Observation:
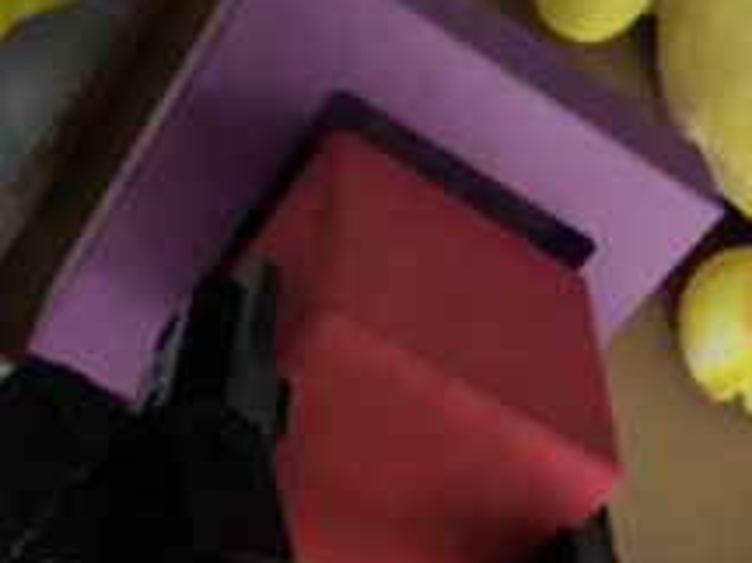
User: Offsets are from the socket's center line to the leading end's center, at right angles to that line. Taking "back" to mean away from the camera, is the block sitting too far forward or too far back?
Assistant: too far back
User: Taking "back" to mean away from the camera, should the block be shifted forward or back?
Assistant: forward
